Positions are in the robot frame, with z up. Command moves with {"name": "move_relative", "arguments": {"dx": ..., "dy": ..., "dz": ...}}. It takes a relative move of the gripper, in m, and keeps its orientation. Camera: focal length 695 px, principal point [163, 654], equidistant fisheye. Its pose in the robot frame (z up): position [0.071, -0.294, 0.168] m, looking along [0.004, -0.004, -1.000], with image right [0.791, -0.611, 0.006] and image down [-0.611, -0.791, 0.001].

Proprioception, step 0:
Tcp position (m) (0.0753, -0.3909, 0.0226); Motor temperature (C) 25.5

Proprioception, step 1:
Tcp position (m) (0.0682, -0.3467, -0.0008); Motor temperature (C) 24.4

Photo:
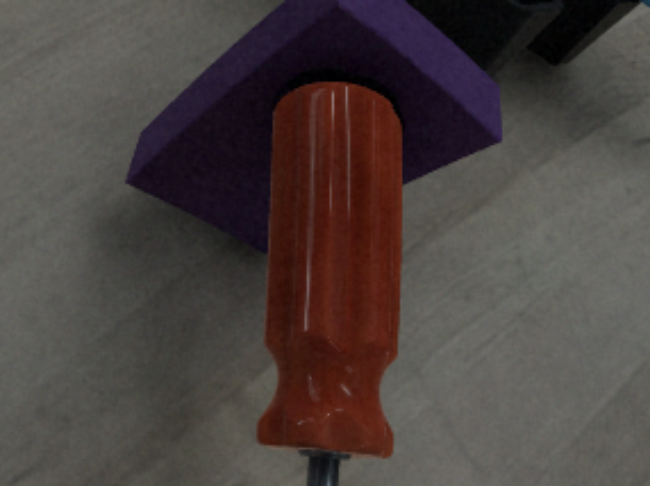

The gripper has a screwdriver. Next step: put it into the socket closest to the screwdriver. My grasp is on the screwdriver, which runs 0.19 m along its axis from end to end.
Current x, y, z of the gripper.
(0.0682, -0.3467, -0.0008)
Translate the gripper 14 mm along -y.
{"name": "move_relative", "arguments": {"dx": 0.0000, "dy": -0.0140, "dz": 0.0000}}
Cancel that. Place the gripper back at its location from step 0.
{"name": "move_relative", "arguments": {"dx": 0.0071, "dy": -0.0442, "dz": 0.0234}}
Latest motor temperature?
24.4 C
